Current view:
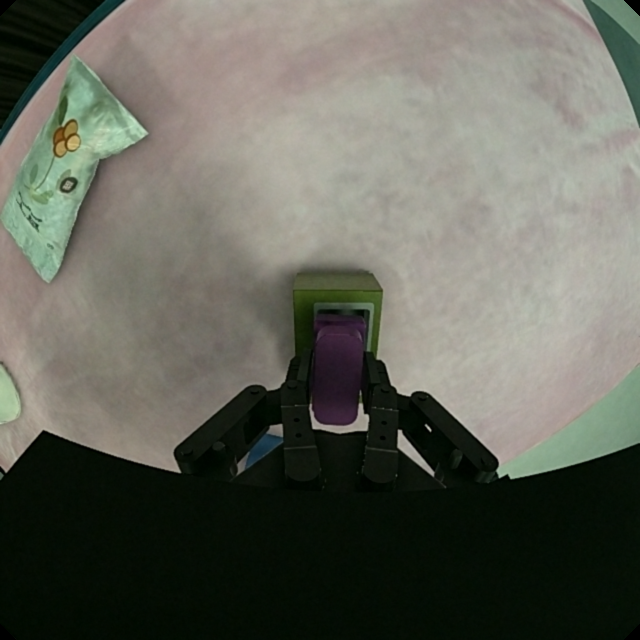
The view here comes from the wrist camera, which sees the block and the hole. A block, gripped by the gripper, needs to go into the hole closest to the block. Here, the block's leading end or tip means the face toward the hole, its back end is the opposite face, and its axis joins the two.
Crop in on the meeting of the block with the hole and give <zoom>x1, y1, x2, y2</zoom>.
<zoom>260, 280, 420, 440</zoom>
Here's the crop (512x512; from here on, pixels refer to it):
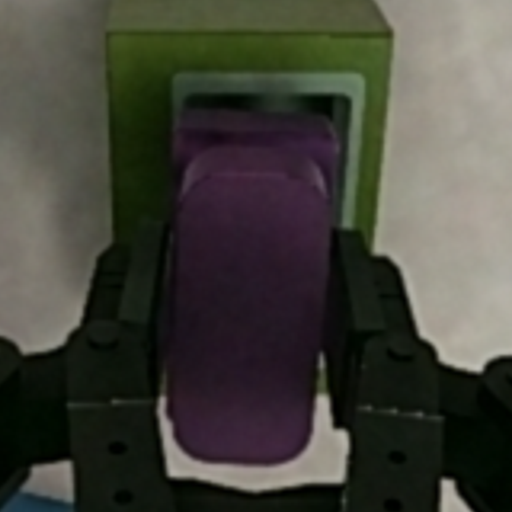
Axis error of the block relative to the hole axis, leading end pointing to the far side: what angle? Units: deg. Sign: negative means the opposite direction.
11
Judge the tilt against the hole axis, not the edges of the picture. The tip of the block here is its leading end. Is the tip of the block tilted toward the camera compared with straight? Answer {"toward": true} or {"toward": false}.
{"toward": false}
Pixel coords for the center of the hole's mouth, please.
[262, 234]
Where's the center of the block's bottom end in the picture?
[246, 255]
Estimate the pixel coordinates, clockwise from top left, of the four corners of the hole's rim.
[183, 93], [352, 93], [329, 353], [183, 355]
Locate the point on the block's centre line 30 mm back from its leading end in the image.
[248, 313]
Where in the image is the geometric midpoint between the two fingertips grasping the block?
[247, 282]
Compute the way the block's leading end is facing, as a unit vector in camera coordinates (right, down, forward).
[0.04, -0.23, 0.97]
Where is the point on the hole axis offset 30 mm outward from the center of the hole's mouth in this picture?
[274, 313]
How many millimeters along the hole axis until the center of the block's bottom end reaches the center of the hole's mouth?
7.7 mm
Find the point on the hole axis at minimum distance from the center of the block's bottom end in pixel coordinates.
[265, 253]
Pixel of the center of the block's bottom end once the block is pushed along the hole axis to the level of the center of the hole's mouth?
[244, 236]
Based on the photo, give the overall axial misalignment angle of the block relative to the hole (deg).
11°
